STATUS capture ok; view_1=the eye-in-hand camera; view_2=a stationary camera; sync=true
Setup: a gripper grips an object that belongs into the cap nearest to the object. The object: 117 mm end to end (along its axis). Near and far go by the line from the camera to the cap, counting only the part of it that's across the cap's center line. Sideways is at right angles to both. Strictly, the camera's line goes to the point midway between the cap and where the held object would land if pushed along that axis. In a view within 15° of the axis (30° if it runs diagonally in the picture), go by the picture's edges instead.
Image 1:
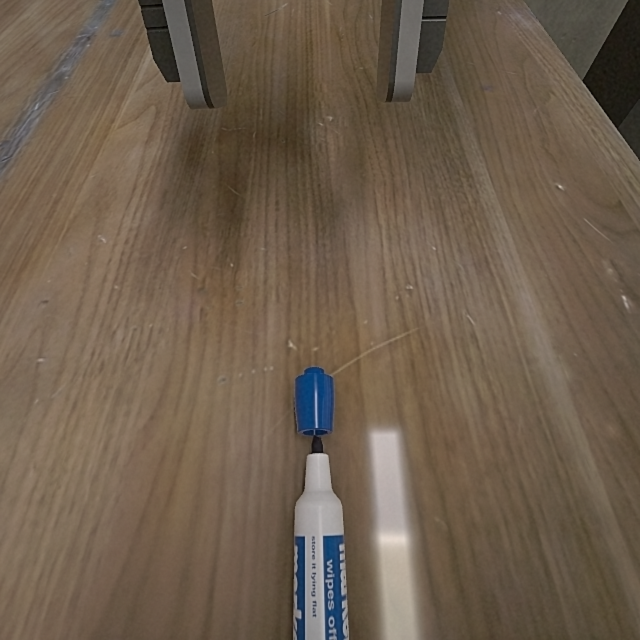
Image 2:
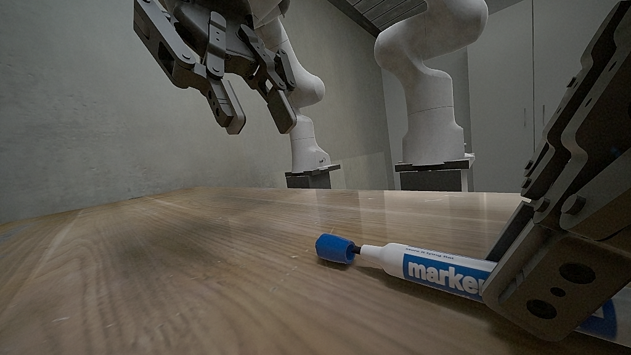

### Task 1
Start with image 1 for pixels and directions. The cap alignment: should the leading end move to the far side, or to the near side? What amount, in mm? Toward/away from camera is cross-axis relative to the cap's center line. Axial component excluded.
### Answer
1.8 mm to the far side
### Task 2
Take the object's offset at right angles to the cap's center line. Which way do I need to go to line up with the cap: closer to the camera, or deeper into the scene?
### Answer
Deeper into the scene.
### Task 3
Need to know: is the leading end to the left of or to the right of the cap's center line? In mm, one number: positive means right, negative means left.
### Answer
+0.3
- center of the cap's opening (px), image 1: [315, 432]
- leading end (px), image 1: [315, 433]
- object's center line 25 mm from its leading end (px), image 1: [317, 500]
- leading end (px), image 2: [351, 249]
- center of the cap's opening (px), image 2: [350, 252]
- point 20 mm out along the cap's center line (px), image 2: [378, 259]
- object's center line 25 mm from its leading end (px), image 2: [387, 259]
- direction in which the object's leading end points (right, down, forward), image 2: [-0.75, 0.02, 0.66]
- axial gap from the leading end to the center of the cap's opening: 0.8 mm
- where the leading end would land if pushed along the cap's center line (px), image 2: [350, 249]
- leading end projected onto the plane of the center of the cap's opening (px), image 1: [315, 431]
